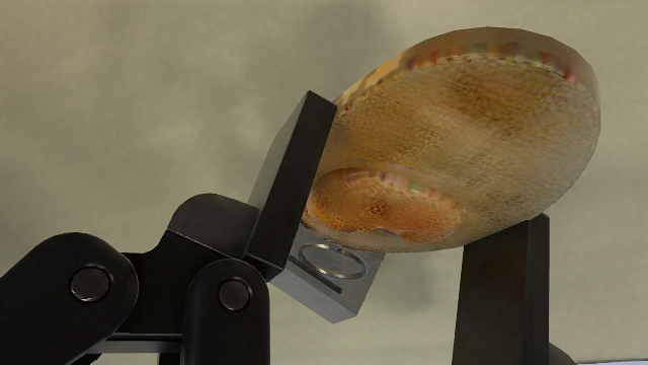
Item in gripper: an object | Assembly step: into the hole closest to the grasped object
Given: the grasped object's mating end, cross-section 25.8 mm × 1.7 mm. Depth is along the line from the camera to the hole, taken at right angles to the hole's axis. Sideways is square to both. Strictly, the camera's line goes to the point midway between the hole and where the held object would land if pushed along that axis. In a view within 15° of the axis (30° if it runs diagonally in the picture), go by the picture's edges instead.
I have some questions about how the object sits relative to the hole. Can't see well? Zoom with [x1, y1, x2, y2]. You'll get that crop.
[190, 115, 440, 365]
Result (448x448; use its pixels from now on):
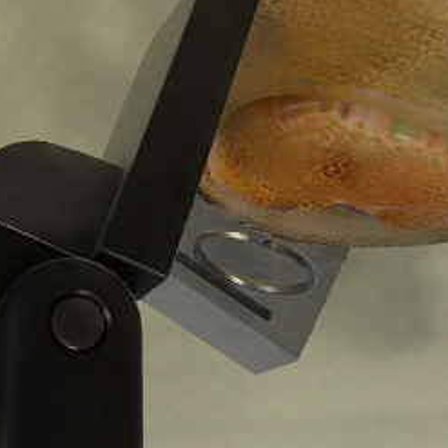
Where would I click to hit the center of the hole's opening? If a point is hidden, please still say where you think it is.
[223, 286]
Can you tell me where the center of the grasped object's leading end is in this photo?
[231, 279]
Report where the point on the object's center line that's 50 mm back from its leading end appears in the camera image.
[341, 203]
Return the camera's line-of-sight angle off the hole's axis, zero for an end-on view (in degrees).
24°
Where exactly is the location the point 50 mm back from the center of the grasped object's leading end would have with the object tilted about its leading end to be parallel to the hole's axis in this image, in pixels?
[340, 211]
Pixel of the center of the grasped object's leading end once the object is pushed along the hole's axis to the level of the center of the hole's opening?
[210, 292]
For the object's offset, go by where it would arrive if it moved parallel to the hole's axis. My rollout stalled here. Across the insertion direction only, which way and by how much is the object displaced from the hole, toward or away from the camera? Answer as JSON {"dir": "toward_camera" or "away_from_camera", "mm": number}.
{"dir": "toward_camera", "mm": 3.5}
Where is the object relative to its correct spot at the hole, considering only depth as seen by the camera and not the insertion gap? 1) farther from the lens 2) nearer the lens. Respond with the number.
2
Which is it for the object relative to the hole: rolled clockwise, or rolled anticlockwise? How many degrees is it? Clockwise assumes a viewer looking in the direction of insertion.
Anticlockwise, 11°
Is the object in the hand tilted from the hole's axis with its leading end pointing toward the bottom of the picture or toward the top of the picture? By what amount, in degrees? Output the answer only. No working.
Down, 1°
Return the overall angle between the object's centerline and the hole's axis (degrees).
1°
